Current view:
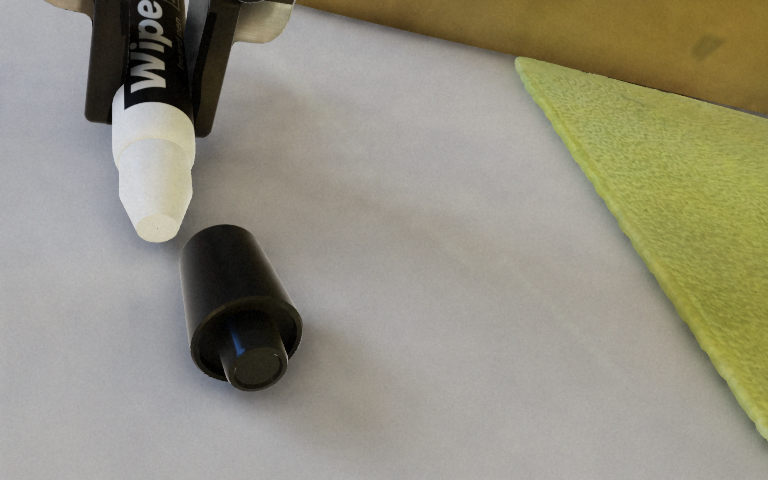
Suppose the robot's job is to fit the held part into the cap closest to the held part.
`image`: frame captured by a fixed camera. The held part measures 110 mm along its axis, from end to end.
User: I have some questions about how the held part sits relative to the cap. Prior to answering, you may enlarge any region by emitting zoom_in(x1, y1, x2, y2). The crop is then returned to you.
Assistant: zoom_in(30, 70, 320, 360)
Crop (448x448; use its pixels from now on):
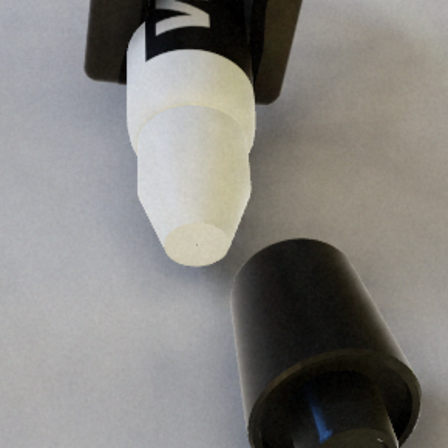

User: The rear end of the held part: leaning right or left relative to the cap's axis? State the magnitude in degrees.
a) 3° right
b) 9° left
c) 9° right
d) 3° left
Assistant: c

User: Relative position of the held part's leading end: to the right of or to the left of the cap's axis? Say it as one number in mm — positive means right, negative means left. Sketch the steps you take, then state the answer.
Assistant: Leading end at (196, 245), cap at (294, 290)
Gap along the axis ≈ 13.2 mm
Pushed straight in, it lands at (212, 308)
Its miss has a component of 82.9 px left
Scale that way ≈ 8.56 px/mm
Offset = 82.9 / 8.56 = 9.7 mm
Answer: -9.7

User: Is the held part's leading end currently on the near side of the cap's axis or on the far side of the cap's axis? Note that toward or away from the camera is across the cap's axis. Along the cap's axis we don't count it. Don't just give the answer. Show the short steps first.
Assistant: Leading end at (196, 245), cap at (294, 290)
Gap along the axis ≈ 13.2 mm
Pushed straight in, it lands at (212, 308)
Its miss has a component of 5.1 px to the near side
Scale that way ≈ 6.51 px/mm
Offset = 5.1 / 6.51 = 0.8 mm
Answer: Near side

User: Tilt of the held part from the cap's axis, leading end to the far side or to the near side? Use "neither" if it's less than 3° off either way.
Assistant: Far side

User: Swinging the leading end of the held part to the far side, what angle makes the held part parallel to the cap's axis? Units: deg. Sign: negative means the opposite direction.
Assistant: -10

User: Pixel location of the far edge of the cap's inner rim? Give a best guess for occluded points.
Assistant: (305, 334)

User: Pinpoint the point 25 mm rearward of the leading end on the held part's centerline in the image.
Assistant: (192, 114)

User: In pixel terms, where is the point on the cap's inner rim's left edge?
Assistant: (233, 307)

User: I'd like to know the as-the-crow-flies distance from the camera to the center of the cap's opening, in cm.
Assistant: 15.7 cm

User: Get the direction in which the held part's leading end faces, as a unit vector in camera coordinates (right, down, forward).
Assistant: [0.20, 0.73, -0.65]

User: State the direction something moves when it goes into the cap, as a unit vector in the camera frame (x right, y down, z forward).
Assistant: [0.35, 0.58, -0.74]

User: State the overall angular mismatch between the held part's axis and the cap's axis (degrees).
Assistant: 13
